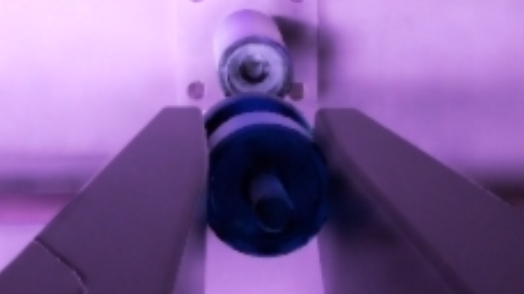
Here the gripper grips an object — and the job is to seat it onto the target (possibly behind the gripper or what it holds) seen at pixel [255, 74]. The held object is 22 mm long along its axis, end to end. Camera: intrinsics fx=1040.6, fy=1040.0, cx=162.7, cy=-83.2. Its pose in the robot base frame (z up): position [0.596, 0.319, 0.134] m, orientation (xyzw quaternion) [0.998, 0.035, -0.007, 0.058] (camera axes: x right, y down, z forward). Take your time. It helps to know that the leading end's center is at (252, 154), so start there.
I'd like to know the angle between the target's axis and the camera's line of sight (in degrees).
16°
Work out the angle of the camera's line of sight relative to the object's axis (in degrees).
14°
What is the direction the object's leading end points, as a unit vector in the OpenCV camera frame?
[0.00, -0.01, 1.00]
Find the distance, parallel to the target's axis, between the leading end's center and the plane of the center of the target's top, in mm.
2.5 mm
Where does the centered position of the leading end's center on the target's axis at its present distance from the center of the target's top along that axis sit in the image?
(257, 80)
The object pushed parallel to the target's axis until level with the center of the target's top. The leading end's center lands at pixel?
(251, 146)
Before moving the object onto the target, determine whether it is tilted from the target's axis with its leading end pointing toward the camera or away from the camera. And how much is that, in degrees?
away, 6°
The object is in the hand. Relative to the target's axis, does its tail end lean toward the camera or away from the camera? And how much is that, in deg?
toward, 6°
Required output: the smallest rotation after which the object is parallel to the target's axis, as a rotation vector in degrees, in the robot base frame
[6, -1, 0]
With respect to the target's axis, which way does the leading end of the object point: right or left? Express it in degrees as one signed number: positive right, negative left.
-2
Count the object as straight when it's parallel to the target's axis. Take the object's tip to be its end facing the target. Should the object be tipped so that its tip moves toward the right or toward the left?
Its tip should move toward the right.
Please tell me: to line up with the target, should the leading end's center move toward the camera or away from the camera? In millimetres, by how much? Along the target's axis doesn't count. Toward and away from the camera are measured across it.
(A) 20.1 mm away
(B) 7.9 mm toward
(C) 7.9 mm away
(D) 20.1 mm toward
B
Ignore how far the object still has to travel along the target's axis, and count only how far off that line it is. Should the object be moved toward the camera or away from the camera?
toward the camera
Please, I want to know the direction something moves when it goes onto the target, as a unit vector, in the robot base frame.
[0.00, 0.00, -1.00]
